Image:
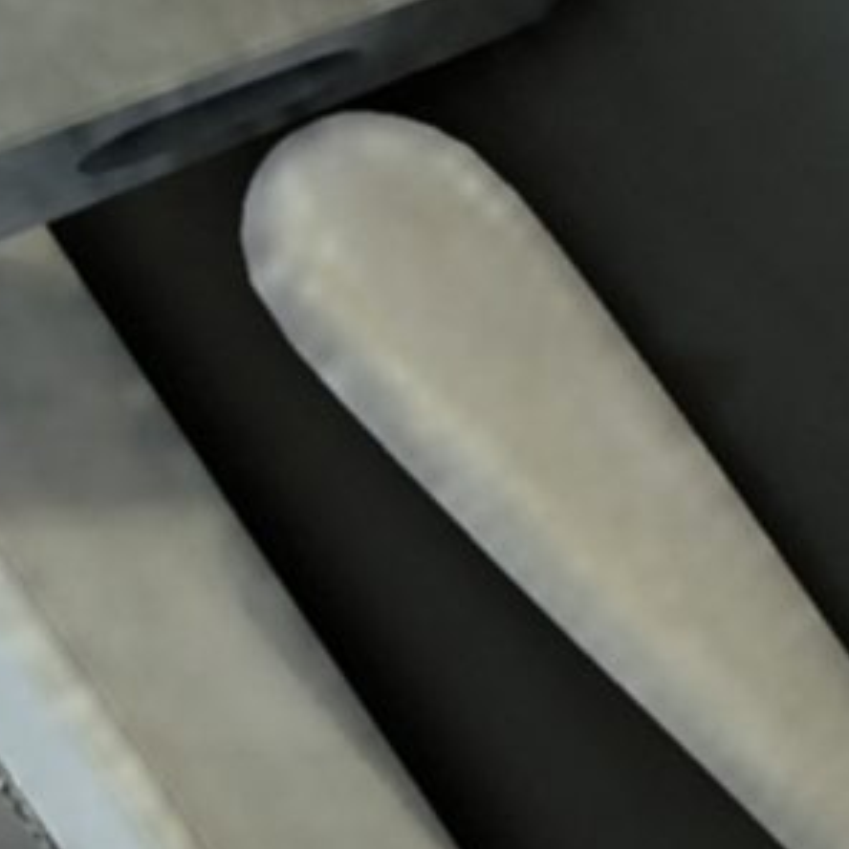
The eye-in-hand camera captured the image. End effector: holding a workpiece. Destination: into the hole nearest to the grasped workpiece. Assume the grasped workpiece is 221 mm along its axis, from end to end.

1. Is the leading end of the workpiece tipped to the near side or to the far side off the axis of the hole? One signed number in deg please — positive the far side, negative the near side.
2.1

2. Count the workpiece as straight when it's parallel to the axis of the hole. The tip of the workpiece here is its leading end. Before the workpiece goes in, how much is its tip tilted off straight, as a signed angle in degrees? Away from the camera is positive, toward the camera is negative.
+2.1°

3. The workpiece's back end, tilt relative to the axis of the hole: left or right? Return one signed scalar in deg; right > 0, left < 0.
5.8

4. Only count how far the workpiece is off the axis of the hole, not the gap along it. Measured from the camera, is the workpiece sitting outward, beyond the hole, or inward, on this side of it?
Outward

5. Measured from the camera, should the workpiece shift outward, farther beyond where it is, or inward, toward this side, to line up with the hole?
Inward

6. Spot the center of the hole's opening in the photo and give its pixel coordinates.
[233, 107]

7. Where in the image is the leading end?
[300, 131]

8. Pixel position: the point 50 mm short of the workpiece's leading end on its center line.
[758, 676]

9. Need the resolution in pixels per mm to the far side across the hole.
5.4

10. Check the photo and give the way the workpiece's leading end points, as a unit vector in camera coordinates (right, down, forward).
[-0.64, -0.76, 0.02]

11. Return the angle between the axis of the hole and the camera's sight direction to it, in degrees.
70.4 degrees

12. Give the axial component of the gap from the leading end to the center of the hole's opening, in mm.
2.3 mm

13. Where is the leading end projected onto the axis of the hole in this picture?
[252, 136]

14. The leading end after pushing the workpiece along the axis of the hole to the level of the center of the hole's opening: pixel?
[282, 104]
